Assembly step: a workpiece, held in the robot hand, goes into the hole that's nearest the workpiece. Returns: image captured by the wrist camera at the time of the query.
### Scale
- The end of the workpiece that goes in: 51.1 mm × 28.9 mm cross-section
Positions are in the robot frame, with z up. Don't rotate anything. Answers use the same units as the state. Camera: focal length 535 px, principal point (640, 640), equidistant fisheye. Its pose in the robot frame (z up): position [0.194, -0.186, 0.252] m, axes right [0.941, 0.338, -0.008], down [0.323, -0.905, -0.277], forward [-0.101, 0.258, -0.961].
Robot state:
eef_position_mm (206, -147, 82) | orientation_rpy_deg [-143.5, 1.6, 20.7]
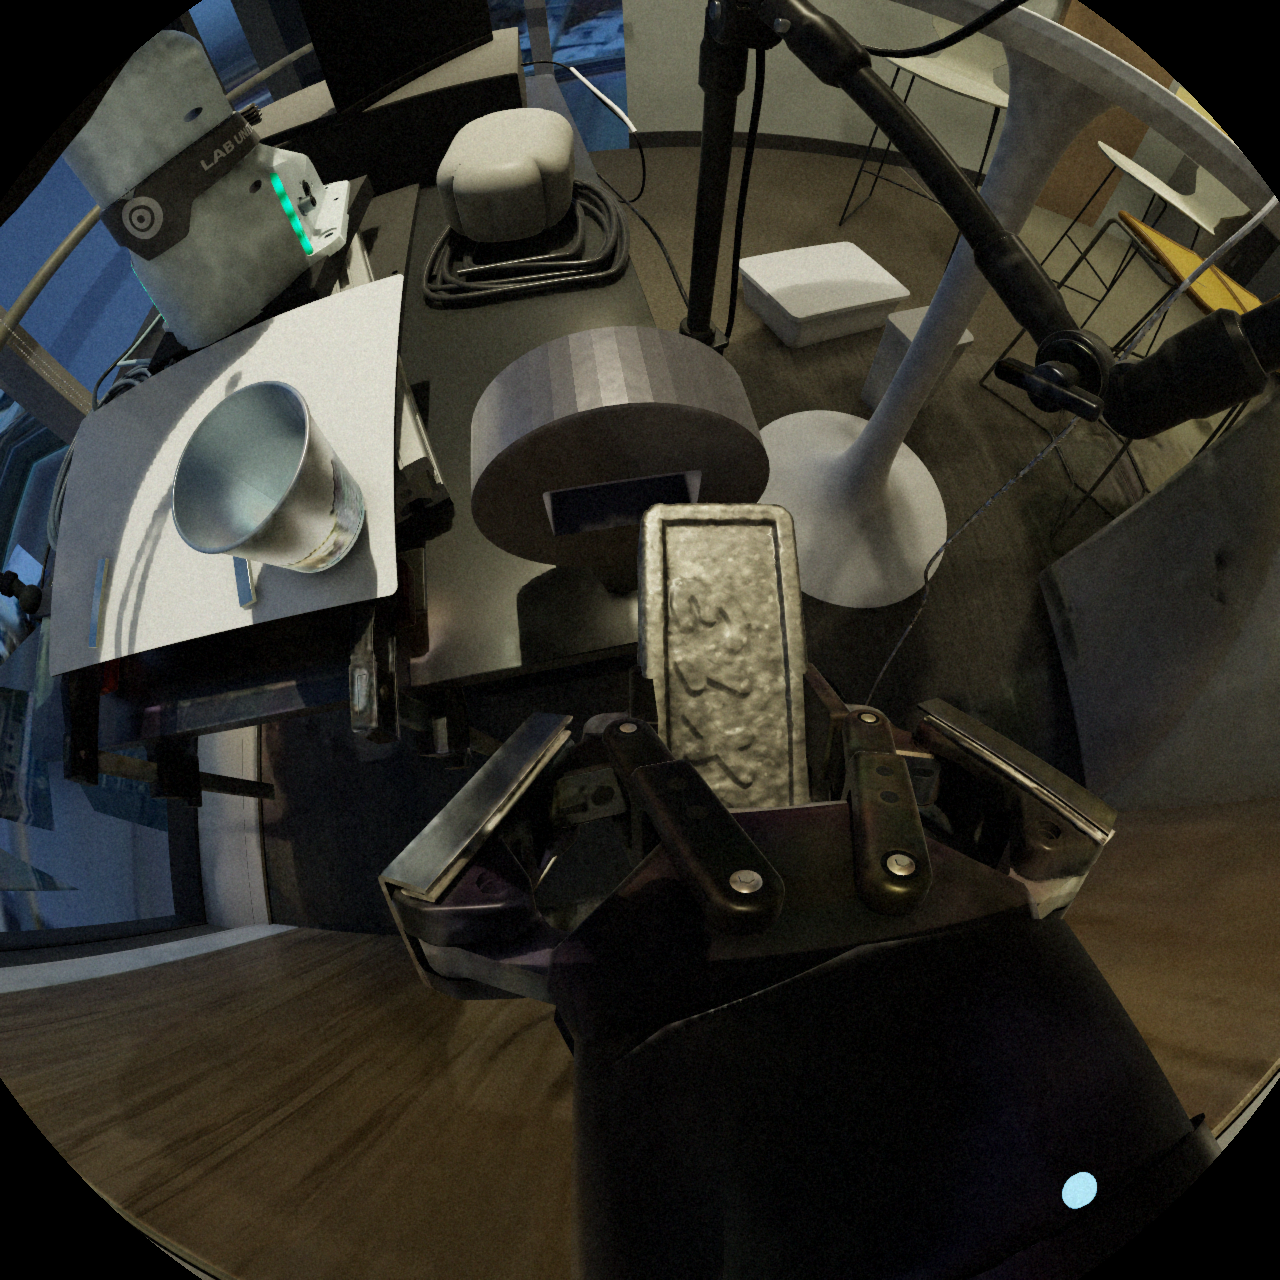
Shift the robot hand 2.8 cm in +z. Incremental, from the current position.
(0, 0, 28)
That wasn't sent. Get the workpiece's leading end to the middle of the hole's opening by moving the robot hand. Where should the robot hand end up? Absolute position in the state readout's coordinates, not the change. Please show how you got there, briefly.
Now at (206, -147, 82)
Move by (-31, -4, -4)
x: 206 - 31 = 175
y: -147 - 4 = -151
z: 82 - 4 = 78
So: (175, -151, 78)
